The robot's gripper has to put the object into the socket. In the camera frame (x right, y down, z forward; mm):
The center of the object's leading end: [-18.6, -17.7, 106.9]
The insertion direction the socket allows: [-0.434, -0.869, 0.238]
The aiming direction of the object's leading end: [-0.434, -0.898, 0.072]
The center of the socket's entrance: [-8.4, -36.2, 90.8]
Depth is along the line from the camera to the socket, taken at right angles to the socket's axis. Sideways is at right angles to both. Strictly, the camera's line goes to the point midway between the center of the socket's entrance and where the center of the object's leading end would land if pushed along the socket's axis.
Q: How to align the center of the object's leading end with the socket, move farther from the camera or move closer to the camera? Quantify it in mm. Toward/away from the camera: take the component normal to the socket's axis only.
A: 18.5 mm closer

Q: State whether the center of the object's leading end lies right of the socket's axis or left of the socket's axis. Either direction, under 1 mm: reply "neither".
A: Left

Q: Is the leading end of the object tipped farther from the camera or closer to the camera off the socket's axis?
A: Closer
